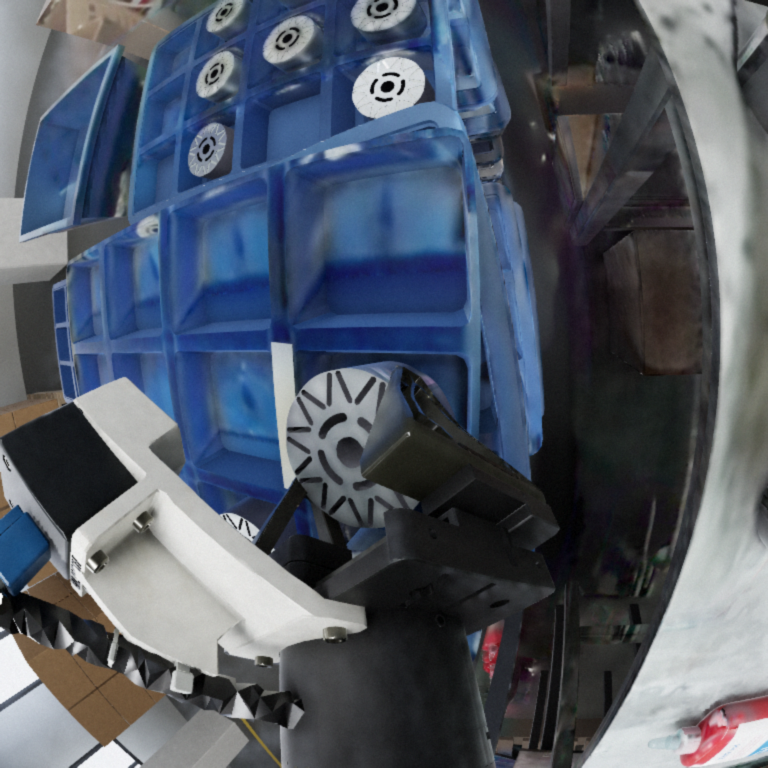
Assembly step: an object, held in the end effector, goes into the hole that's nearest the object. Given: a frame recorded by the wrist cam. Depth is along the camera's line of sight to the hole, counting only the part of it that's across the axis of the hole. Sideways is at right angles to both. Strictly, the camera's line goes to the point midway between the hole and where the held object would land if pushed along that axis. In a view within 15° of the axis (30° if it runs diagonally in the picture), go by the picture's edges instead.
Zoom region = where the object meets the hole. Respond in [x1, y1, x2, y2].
[210, 180, 620, 590]
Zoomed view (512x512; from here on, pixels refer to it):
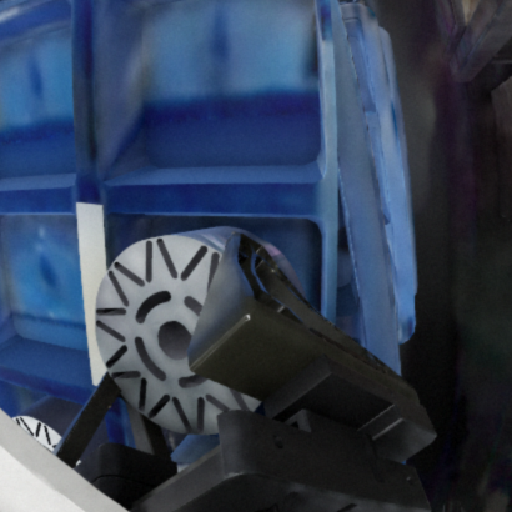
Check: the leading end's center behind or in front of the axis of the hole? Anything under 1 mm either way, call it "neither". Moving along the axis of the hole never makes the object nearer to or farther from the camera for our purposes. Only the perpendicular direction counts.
In front
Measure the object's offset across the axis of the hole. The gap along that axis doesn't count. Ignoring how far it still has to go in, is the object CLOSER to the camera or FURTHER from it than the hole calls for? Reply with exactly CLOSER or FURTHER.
CLOSER
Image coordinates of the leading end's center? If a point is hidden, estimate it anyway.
[224, 313]
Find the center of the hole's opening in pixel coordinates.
[208, 322]
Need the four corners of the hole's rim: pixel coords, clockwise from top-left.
[101, 211], [328, 214], [320, 432], [121, 396]
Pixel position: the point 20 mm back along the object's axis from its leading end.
[202, 325]
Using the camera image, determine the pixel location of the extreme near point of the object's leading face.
[287, 259]
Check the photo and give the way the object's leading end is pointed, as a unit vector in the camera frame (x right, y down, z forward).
[0.45, -0.13, 0.89]
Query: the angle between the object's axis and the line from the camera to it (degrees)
29.5
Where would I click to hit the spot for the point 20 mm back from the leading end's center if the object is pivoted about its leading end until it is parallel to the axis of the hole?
[205, 330]
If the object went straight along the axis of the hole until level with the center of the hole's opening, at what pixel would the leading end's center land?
[230, 307]
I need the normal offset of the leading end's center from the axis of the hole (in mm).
14
